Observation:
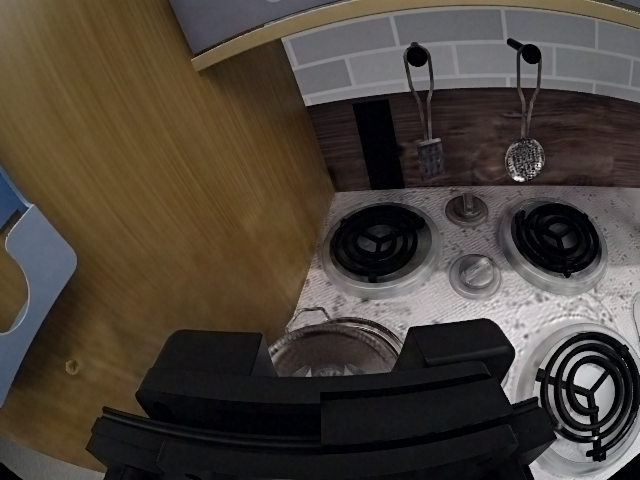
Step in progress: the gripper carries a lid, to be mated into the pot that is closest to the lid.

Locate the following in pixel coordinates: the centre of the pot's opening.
(338, 381)

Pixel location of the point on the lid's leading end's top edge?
(326, 323)

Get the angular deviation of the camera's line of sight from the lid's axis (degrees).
15

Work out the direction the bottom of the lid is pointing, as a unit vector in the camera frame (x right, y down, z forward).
[0.00, 0.70, 0.71]

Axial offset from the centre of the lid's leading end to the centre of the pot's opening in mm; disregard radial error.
21.0 mm

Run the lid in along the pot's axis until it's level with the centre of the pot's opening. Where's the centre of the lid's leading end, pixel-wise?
(336, 399)

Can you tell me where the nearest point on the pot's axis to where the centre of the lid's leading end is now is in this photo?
(330, 371)

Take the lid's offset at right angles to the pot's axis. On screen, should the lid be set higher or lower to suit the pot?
higher

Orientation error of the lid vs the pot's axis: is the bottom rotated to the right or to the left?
left

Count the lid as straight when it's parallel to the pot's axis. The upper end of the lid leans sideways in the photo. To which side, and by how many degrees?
Right, 17°

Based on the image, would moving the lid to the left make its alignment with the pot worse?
Yes

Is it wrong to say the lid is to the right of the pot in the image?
Yes
